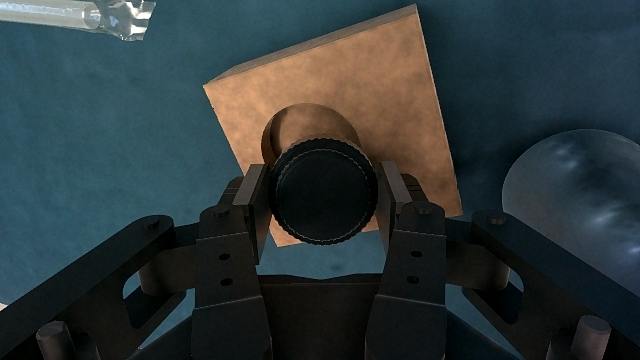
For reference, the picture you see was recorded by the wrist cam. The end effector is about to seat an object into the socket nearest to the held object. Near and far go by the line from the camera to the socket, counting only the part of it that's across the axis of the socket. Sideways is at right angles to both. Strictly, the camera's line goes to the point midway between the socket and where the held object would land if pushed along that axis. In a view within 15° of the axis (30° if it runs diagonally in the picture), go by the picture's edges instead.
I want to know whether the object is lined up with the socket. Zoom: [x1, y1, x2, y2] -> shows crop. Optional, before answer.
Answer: [220, 40, 470, 290]
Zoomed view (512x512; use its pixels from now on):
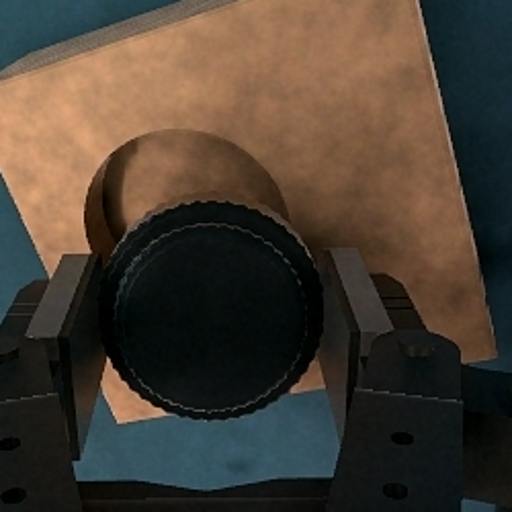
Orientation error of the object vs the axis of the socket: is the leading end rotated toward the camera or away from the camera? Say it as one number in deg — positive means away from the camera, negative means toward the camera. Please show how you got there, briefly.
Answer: If it were straight, the object would be seen about 31° from end-on
It's seen about 14° from end-on
Its rear end leans 31 - 14 = 17° toward the camera, so its leading end points away from the camera
So: +17
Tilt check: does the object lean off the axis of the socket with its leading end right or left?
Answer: Left
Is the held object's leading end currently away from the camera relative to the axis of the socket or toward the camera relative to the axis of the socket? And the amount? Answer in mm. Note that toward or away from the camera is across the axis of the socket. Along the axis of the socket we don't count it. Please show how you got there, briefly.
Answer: Leading end at (211, 294), socket at (185, 231)
Gap along the axis ≈ 8.5 mm
Pushed straight in, it lands at (219, 275)
Its miss has a component of 26.1 px away from the camera
Scale that way ≈ 4.31 px/mm
Offset = 26.1 / 4.31 = 6.1 mm
So: 6.1 mm away
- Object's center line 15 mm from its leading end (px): (211, 315)
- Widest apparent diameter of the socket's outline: 212 px
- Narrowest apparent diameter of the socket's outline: 187 px
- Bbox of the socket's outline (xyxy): [84, 128, 291, 321]
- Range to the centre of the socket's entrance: 17.1 cm
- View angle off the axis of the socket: 28°
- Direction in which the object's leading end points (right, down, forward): [0.01, -0.24, 0.97]
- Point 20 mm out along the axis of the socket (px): (161, 276)
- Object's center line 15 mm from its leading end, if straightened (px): (196, 334)
